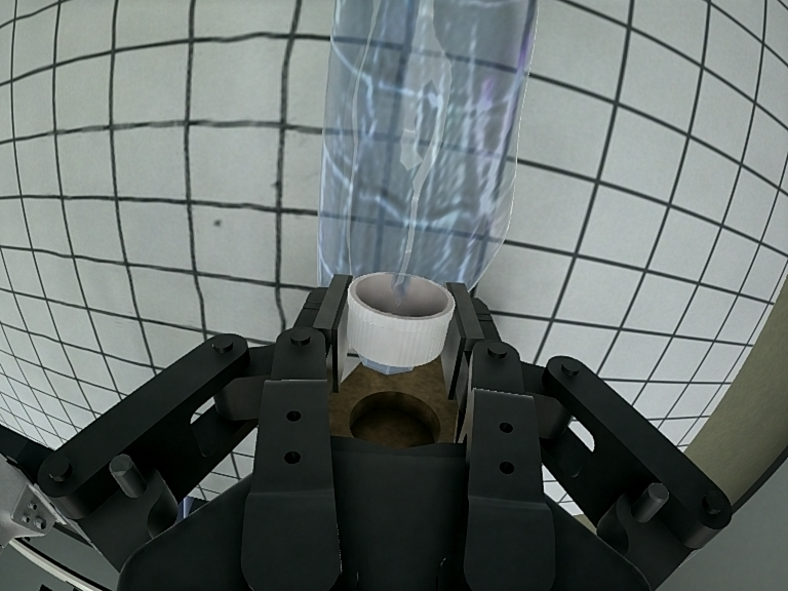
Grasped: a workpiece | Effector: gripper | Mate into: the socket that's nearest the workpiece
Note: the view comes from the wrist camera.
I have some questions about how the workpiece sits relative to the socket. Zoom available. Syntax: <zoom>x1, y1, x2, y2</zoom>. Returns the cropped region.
<zoom>260, 240, 500, 480</zoom>
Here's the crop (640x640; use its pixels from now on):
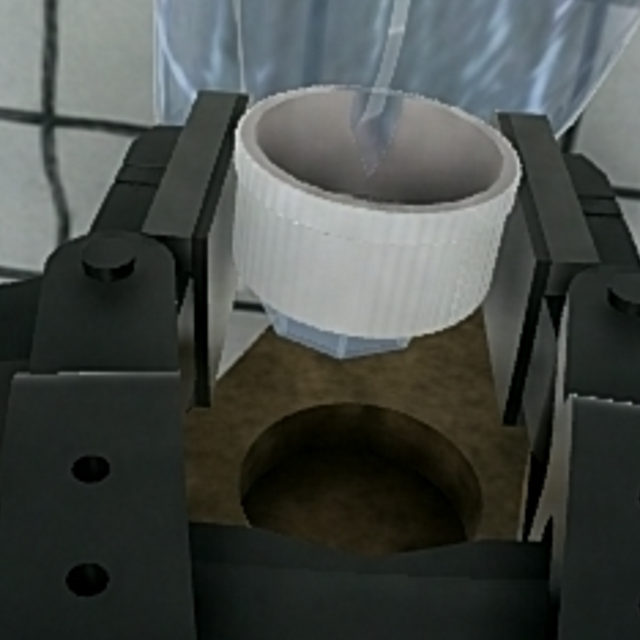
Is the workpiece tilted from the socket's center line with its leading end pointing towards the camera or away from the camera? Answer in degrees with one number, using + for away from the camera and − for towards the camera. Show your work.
If it were straight, the workpiece would be seen about 54° from end-on
It's seen about 58° from end-on
Its rear end leans 58 - 54 = 4° away from the camera, so its leading end points towards the camera
=> -4
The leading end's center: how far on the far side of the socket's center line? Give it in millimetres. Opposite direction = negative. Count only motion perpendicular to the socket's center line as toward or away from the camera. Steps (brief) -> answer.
Leading end at (360, 265), socket at (362, 488)
Gap along the axis ≈ 28.5 mm
Pushed straight in, it lands at (333, 430)
Its miss has a component of 51.8 px away from the camera
Scale that way ≈ 5.43 px/mm
Offset = 51.8 / 5.43 = 9.5 mm
=> 9.5
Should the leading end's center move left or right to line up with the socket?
Right
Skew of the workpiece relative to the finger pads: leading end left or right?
Left
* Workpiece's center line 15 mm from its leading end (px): (378, 153)
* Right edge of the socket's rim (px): (482, 508)
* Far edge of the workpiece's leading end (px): (374, 204)
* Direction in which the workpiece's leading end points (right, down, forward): [-0.13, 0.89, 0.43]
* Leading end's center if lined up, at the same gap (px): (396, 323)
